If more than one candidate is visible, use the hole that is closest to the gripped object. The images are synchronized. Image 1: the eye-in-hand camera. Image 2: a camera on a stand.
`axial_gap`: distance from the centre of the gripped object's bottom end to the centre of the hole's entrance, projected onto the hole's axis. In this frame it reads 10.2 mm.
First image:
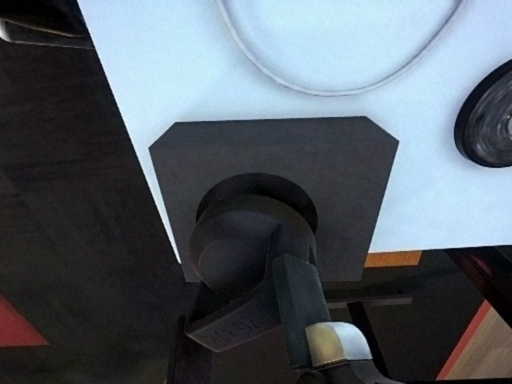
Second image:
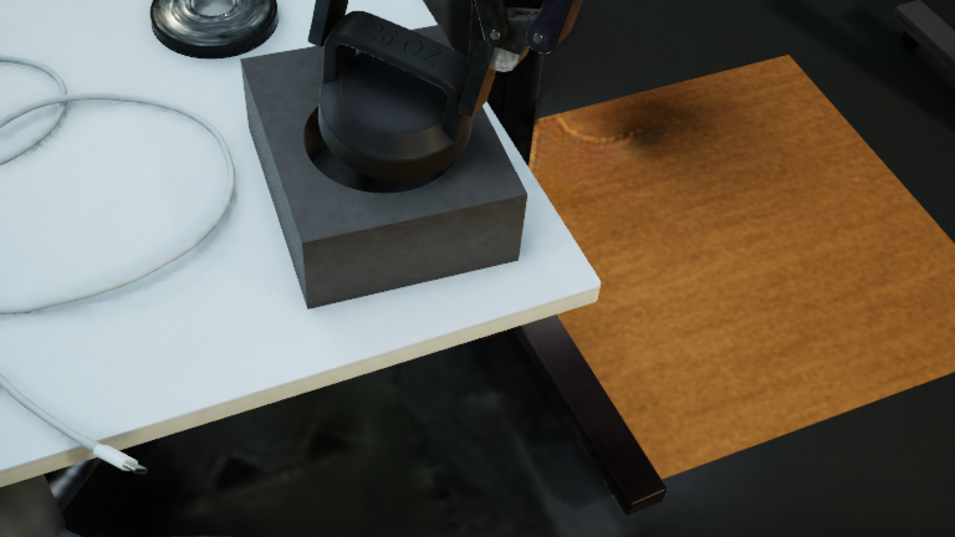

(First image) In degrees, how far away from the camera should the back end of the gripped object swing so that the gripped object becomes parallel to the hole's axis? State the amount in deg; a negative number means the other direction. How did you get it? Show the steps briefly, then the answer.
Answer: If it were straight, the gripped object would be seen about 44° from end-on
It's seen about 46° from end-on
Its back end leans 46 - 44 = 2° away from the camera, so its leading end points towards the camera
Answer: -2

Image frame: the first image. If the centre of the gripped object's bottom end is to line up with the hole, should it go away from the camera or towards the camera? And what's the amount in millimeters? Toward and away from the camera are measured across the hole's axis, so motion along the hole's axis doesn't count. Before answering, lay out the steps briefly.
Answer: The first image: leading end at (254, 243), hole at (256, 226)
The second image: leading end at (395, 120), hole at (383, 135)
Let g be the gap along the axis, d the offset away from the first image's camera, and s the offset to the right in the first image
s ≈ -1.0 mm
In the first image it looks 11.1 mm out along the axis: 0.64 g + 0.77 d = 11.1
In the second image it looks 6.0 mm across the axis (right is positive): 0.98 d - 0.22 s = 6.0
Solving: g = 10.2 mm, d = 5.9 mm
Answer: 5.9 mm towards

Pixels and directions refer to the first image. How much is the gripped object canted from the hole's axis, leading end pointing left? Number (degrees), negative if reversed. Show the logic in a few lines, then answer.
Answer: Leading end at (254, 243)
50 mm back along its center line: (236, 319)
If it were straight, that would be at (251, 319)
The difference has a component of 14.7 px left
At about 2.15 px/mm, that's 14.7 / 2.15 = 6.8 mm
Its back end leans asin(6.8 / 50) = 8° that way, so its leading end points right
Answer: -8
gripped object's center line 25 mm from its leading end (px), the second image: (398, 87)
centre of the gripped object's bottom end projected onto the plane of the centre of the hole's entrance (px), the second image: (395, 135)
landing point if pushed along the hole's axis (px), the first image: (254, 233)

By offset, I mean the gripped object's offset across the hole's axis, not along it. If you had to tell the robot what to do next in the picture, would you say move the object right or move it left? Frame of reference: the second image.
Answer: I'd say move it left.

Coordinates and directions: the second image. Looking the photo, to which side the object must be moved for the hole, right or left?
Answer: Left
